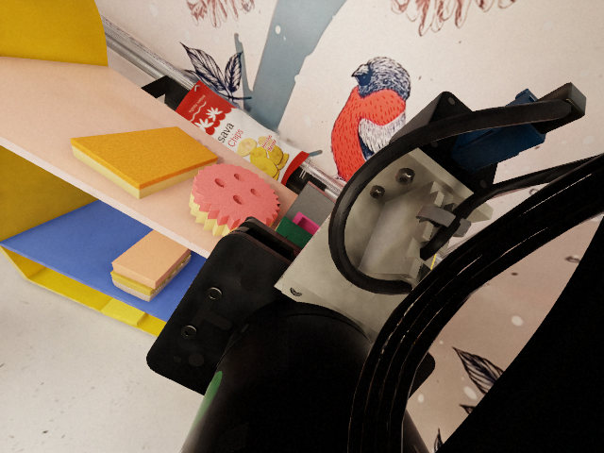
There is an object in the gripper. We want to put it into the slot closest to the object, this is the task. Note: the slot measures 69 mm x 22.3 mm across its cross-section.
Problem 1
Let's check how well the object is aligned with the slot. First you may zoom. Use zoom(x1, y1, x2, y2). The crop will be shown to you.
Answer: zoom(230, 150, 380, 300)
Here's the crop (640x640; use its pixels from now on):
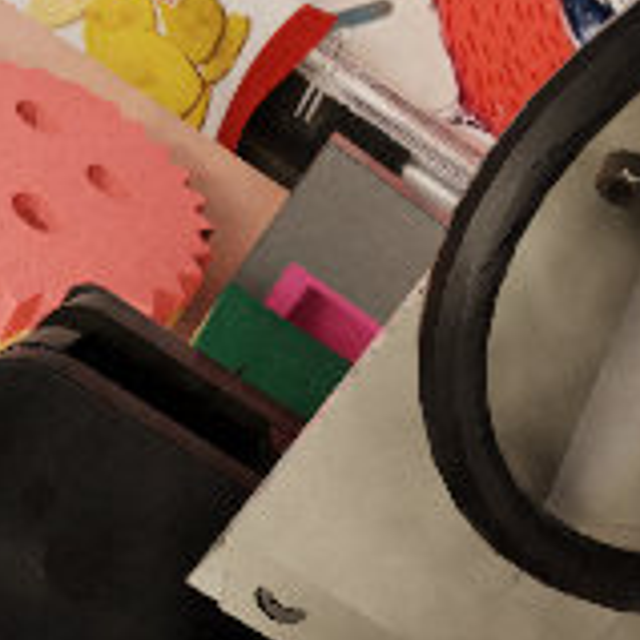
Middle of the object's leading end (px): (305, 368)
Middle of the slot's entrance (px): (380, 377)
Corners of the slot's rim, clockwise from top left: (309, 284), (492, 414), (446, 466), (267, 340)
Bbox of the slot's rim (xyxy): [267, 284, 492, 466]
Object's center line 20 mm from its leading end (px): (301, 394)
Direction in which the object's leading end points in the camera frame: [0.05, -0.31, 0.95]
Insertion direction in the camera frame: [0.10, -0.30, 0.95]

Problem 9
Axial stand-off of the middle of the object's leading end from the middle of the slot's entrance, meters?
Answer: Can't tell exactly at this size: roughly 0.0000 to 0.0070 m. A closer look would settle it.
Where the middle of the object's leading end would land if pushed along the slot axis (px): (305, 366)
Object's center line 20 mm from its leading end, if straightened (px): (297, 393)

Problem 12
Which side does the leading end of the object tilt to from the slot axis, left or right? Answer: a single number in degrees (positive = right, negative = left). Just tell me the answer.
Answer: -2.6

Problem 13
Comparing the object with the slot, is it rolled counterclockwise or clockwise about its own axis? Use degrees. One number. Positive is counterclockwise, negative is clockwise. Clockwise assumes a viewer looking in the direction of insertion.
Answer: +1.0
